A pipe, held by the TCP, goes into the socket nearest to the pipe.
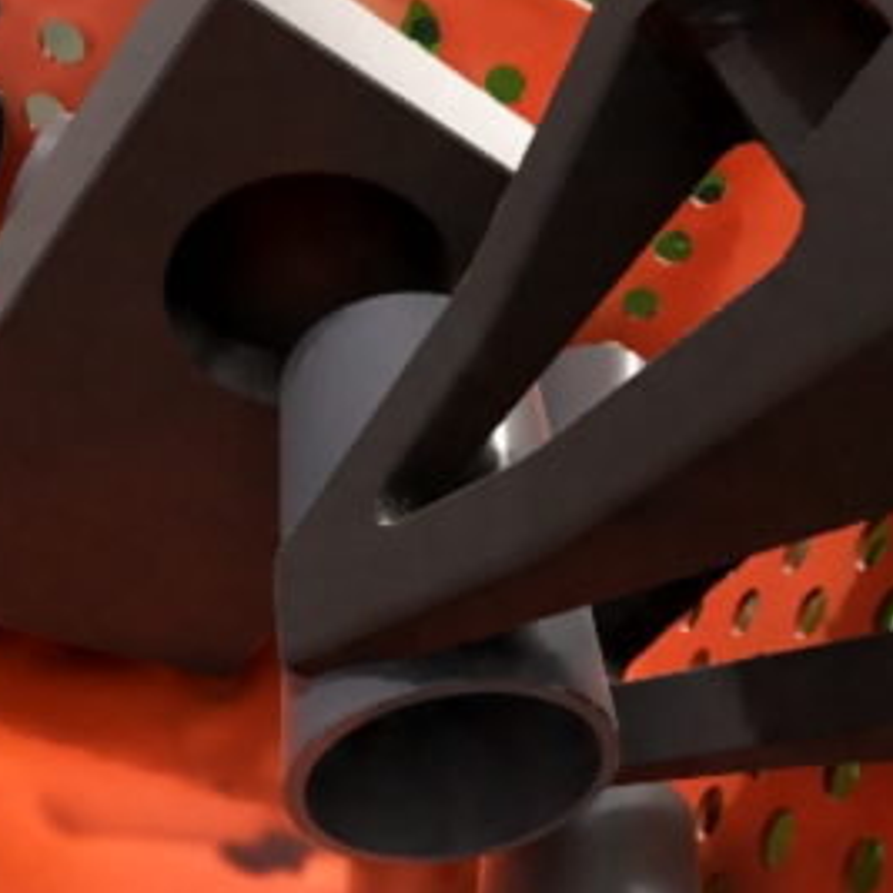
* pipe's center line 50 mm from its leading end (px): (452, 734)
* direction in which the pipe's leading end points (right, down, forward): [-0.24, -0.70, 0.68]

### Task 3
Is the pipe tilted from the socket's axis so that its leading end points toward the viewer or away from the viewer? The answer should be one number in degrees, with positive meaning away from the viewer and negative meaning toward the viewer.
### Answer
-1
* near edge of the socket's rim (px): (285, 173)

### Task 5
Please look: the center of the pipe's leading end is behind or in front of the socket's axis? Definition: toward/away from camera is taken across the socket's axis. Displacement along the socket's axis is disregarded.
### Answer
behind

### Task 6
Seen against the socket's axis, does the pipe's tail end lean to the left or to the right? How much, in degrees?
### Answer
left, 5°

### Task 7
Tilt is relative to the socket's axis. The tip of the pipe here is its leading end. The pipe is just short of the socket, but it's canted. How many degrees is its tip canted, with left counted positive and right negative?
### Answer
-5°
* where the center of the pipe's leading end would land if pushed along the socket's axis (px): (404, 365)
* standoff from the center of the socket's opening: 5.9 mm
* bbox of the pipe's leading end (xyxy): [280, 291, 534, 483]
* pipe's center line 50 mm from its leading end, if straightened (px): (496, 720)
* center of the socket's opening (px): (317, 299)
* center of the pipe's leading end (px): (411, 394)
